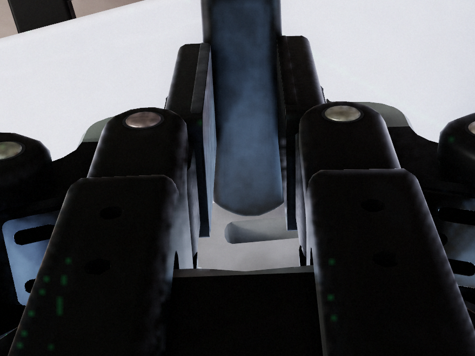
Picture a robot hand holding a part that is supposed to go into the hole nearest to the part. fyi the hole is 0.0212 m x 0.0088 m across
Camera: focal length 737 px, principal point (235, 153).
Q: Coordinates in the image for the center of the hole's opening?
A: (272, 228)
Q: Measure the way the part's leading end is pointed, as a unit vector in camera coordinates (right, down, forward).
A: [0.05, 0.87, 0.48]
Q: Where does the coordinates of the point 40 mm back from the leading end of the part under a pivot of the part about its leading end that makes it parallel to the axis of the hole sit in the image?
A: (232, 39)
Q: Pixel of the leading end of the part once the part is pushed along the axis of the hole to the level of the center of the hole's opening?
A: (252, 229)
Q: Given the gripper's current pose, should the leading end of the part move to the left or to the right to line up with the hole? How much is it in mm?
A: Right, 4 mm
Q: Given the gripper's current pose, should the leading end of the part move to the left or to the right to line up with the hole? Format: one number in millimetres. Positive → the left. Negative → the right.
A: -4
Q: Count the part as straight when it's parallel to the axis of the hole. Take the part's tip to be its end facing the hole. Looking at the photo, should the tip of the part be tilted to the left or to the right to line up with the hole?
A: To the right.
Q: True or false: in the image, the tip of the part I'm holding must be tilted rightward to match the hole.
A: True
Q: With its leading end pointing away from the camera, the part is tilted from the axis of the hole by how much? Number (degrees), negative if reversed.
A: 1.5
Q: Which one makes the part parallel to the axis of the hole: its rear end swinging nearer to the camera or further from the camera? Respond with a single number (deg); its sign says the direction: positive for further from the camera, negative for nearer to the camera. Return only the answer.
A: 1.5
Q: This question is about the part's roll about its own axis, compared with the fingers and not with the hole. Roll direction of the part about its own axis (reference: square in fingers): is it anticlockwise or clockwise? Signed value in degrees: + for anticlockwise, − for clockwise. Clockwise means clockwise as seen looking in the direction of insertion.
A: -2.1
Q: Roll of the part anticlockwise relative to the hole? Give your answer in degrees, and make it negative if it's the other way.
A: -3.5
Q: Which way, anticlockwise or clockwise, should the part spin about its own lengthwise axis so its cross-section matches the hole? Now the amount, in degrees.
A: Anticlockwise, 3.5 degrees
